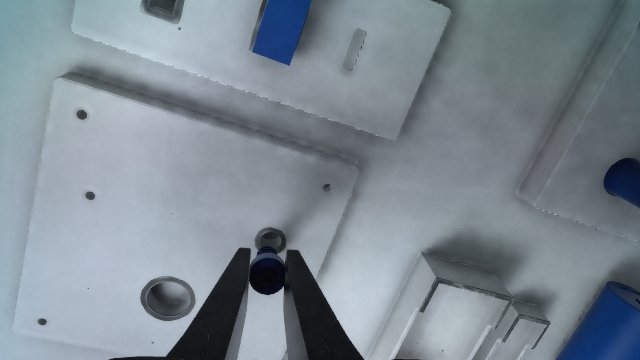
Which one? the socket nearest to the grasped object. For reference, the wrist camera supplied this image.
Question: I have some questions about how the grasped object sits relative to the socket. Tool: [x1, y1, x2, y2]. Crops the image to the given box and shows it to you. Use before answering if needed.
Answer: [190, 220, 320, 350]
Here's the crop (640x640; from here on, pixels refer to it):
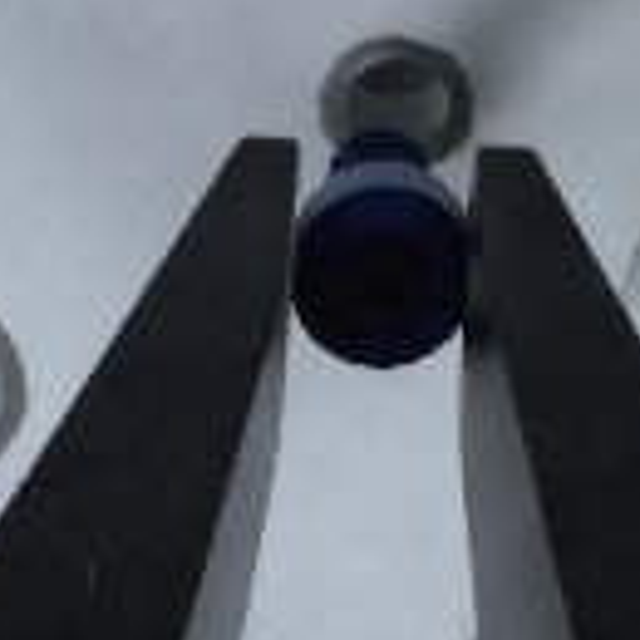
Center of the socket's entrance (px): (396, 106)
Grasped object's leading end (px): (378, 178)
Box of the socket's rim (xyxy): [342, 59, 449, 153]
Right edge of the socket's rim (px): (450, 104)
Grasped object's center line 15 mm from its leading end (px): (380, 225)
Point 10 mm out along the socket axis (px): (398, 171)
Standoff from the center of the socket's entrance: 0.38 cm
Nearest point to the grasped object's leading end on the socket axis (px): (396, 130)
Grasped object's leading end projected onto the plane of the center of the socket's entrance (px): (377, 153)
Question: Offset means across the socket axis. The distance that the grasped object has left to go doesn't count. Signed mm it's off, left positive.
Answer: 1.6 mm
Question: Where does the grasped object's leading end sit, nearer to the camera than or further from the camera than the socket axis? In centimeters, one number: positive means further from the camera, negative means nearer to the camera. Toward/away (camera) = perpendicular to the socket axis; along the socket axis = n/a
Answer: 0.43
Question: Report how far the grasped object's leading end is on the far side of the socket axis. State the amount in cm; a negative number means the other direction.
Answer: 0.43
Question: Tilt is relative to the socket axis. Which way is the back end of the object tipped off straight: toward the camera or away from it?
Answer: The back end is tipped toward the camera.
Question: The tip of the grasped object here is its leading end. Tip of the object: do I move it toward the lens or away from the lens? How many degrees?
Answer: Toward the lens, 18°
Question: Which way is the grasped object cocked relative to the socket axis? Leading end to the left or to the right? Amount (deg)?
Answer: 1° left
